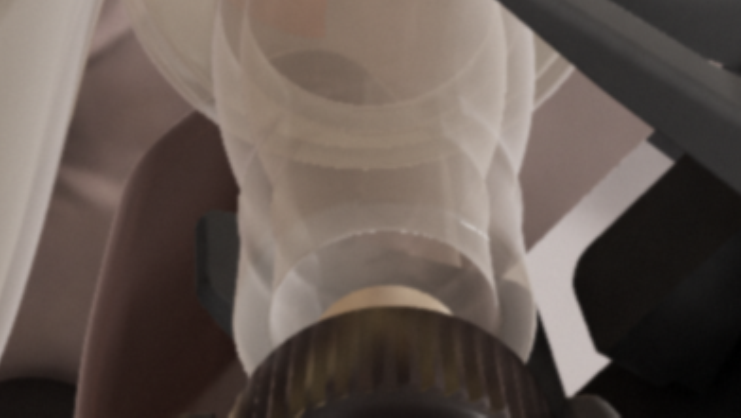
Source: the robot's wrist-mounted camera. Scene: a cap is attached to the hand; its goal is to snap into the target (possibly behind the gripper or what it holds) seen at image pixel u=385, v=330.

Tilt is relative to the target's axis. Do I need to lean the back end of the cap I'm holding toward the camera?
No.
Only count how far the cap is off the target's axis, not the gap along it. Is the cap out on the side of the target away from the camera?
No
